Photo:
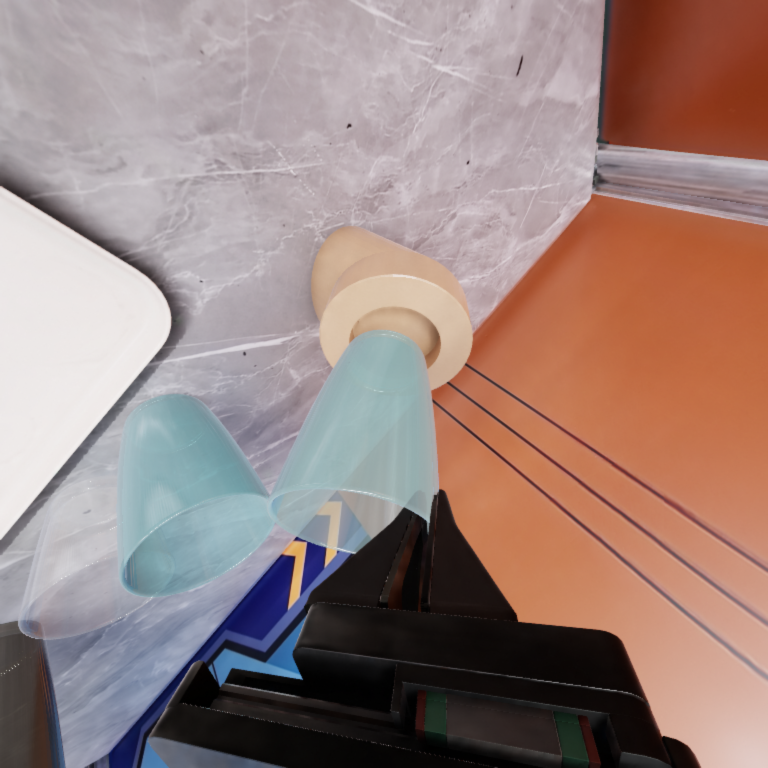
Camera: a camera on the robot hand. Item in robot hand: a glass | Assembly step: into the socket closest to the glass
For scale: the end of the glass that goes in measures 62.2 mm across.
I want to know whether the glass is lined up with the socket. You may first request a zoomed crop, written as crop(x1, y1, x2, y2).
crop(240, 250, 580, 590)
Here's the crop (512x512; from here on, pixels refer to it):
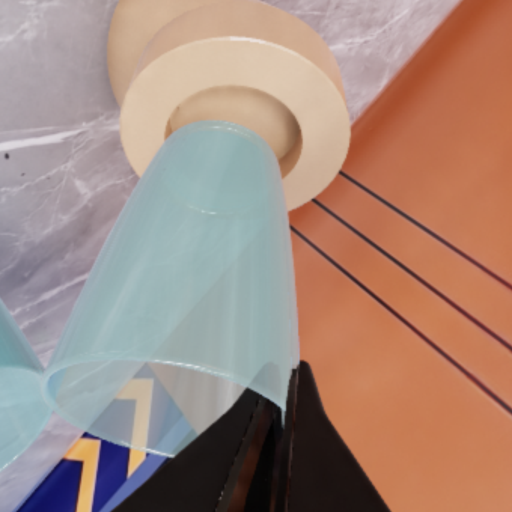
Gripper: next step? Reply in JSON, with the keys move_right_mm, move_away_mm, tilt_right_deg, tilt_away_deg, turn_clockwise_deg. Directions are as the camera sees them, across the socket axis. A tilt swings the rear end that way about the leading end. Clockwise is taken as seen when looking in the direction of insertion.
{"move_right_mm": 5.4, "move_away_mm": -6.8, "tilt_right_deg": 3, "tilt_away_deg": -1, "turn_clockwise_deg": 0}
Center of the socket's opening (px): [232, 144]
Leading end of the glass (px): [218, 167]
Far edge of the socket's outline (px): [227, 193]
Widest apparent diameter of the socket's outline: 138 px
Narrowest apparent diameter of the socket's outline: 108 px
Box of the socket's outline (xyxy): [164, 85, 302, 193]
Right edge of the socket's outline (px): [301, 151]
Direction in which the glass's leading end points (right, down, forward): [0.14, -0.72, 0.68]
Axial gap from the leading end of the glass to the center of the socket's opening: 9.4 mm
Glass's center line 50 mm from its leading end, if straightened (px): [209, 252]
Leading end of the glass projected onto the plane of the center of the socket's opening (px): [220, 154]
